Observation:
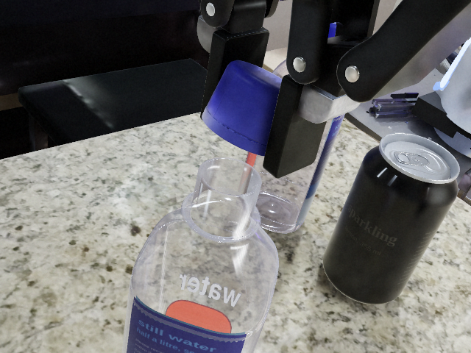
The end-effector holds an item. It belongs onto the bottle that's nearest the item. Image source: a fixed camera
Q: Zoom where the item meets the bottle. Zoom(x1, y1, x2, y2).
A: zoom(160, 60, 330, 230)
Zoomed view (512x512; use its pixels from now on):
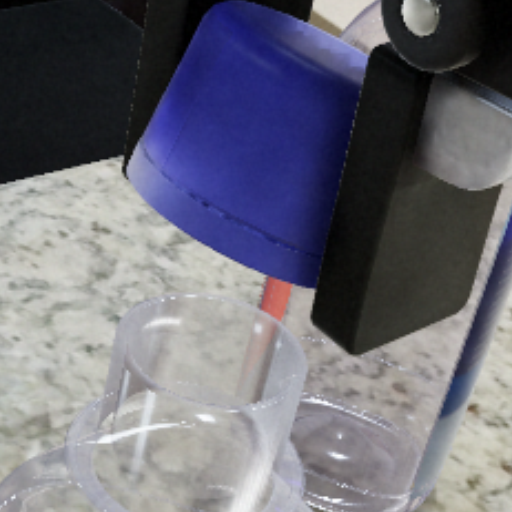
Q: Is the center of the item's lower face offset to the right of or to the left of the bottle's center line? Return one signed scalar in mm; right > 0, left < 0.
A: -0.3
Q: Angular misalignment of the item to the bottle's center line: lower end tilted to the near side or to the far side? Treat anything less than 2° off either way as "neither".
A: near side
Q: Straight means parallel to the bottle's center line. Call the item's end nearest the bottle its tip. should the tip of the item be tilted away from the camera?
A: yes
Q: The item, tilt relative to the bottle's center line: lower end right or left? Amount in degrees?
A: 13.7° left
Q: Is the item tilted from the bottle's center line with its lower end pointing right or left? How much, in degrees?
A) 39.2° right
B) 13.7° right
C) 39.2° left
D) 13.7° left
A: D
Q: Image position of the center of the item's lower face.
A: [239, 224]
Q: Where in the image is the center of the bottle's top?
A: [212, 350]
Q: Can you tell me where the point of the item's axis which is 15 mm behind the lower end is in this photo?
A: [296, 115]
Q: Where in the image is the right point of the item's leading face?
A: [351, 280]
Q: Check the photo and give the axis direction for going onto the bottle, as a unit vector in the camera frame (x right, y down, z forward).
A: [-0.19, 0.78, 0.59]
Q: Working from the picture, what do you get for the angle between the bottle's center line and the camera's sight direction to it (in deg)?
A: 53.6
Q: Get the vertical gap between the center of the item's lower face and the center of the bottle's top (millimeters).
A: 19.8
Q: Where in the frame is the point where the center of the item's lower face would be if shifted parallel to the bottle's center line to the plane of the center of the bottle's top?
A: [209, 351]
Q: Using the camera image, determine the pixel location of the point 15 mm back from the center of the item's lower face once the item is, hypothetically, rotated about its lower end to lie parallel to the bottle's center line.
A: [265, 116]
